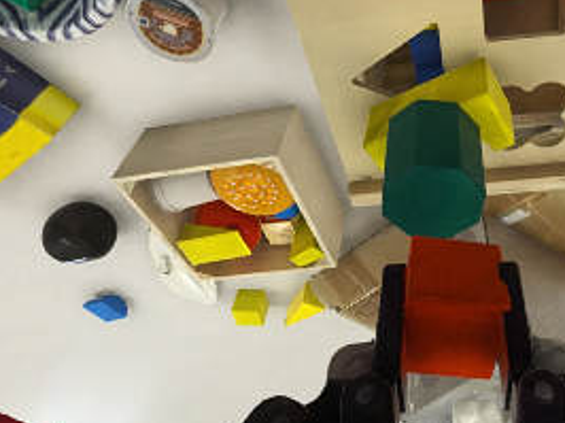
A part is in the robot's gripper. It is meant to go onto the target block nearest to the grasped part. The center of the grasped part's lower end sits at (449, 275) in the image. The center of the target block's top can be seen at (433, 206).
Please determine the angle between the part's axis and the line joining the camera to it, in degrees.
41
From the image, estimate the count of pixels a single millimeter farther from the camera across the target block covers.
1.9
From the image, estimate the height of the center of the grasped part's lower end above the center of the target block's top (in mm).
29
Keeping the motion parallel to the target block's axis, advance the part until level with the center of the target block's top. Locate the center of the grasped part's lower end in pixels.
(449, 210)
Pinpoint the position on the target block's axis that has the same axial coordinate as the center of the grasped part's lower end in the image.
(431, 270)
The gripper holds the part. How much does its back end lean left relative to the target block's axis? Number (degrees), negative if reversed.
-1
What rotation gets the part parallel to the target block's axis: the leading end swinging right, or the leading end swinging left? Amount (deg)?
1° right
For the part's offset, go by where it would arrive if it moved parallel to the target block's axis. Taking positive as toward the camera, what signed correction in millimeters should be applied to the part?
+2 mm
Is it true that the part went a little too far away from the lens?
Yes
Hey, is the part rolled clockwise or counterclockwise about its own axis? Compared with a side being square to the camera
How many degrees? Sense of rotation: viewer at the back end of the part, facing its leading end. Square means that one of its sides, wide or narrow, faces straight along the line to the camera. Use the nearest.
10° clockwise
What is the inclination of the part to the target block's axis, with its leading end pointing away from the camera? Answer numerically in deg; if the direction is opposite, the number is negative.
+14
